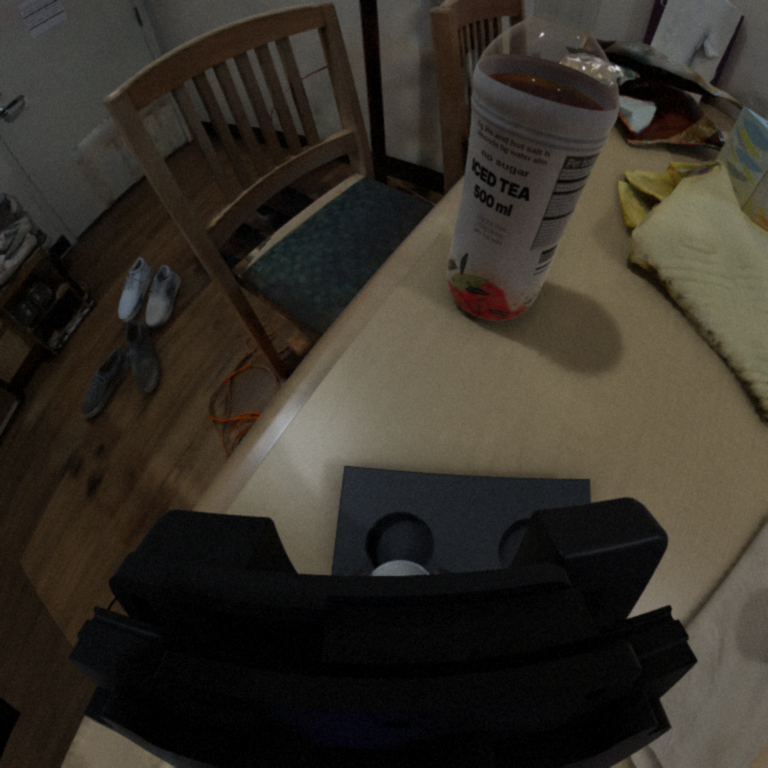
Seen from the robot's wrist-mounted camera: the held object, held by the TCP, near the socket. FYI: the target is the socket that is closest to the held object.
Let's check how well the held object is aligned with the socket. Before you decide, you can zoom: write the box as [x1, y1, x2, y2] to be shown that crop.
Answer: [230, 440, 490, 700]
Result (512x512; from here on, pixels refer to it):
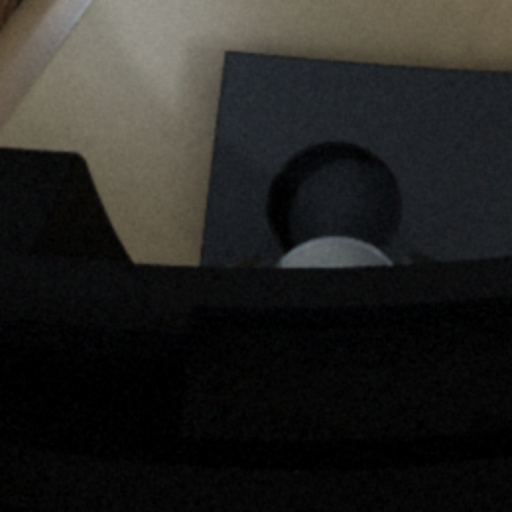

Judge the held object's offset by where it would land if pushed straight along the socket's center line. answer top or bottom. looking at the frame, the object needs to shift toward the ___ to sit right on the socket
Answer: top

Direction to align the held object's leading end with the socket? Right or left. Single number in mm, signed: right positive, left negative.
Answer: -0.1

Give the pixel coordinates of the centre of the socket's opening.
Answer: (334, 207)

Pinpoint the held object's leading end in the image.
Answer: (334, 300)

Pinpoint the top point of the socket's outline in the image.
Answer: (333, 141)

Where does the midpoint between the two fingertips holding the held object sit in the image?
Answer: (329, 269)

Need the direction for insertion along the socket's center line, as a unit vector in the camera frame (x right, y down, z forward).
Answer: [0.04, 0.40, 0.91]

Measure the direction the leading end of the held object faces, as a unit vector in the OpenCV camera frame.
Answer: [0.04, 0.23, 0.97]

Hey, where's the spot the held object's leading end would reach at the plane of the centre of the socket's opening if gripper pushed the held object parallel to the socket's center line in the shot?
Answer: (335, 294)
